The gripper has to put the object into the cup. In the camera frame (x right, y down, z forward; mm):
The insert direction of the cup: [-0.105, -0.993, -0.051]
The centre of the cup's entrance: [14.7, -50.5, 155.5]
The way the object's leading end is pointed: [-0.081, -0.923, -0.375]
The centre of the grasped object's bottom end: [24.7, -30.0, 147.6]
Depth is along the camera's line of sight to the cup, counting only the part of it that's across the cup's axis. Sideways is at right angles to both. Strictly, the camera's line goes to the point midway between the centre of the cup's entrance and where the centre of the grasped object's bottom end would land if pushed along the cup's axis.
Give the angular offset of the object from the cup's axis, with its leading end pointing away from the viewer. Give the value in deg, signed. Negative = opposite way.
-18.8

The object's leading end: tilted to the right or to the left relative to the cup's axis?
Right

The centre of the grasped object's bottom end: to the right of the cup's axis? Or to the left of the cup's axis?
Right

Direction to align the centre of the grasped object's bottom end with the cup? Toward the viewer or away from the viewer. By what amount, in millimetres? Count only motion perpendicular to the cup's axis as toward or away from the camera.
8 mm away
